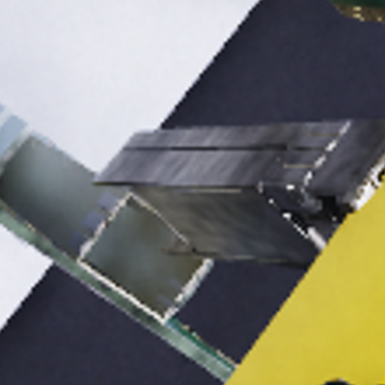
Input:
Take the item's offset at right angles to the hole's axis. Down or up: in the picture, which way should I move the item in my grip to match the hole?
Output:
down
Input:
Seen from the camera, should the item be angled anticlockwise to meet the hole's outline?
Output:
Yes
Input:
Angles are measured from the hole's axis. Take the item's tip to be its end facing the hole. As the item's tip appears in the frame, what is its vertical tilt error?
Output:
Tip tilted down
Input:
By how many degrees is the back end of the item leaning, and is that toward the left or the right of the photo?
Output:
7°, toward the right.
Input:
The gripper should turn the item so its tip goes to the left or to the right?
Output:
So the tip goes to the right.
